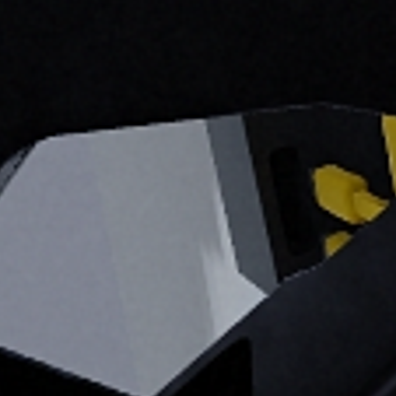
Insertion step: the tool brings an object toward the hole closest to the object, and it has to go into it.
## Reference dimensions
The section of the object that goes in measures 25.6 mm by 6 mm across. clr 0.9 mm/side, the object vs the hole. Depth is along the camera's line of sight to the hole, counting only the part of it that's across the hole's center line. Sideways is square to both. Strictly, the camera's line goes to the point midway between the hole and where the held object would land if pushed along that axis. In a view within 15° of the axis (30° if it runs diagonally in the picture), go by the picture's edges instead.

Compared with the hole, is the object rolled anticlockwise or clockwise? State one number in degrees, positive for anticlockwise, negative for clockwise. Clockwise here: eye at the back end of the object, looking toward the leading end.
-1
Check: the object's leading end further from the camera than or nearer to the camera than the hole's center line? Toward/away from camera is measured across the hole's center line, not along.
Further
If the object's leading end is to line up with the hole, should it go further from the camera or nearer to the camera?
Nearer
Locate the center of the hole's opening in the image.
(292, 200)
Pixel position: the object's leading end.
(321, 213)
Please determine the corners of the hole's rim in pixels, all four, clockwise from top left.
(266, 151), (295, 143), (318, 248), (289, 258)
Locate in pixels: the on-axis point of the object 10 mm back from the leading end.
(337, 222)
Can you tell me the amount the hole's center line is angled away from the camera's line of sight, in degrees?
22
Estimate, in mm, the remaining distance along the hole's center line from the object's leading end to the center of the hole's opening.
12.2 mm
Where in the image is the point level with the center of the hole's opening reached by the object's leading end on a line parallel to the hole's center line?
(303, 205)
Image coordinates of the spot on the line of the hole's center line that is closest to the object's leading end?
(310, 208)
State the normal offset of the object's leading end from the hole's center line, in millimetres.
3.0
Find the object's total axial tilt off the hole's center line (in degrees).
2
